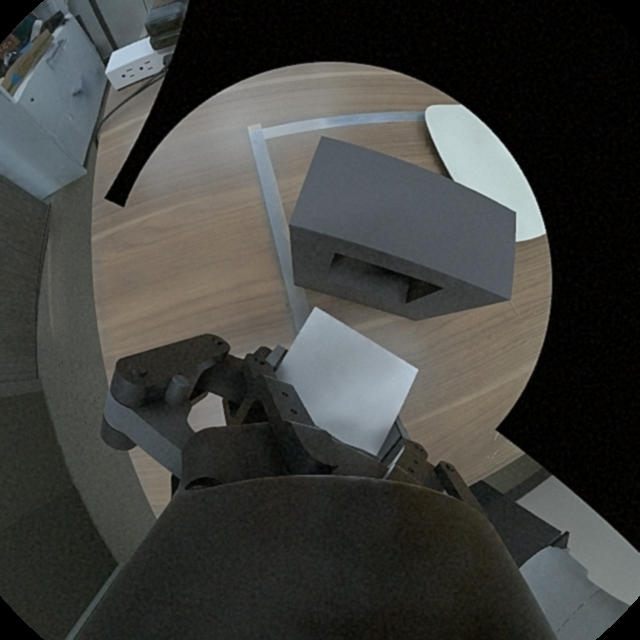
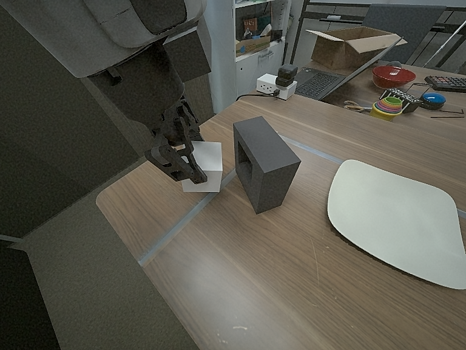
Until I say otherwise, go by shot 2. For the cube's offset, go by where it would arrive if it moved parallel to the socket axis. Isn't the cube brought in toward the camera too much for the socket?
No
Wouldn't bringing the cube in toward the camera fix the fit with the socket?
Yes
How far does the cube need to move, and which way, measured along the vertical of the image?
6.8 mm toward the bottom
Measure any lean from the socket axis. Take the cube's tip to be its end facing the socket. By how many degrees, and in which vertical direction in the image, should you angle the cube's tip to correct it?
19° up
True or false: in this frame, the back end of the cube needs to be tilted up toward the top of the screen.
False
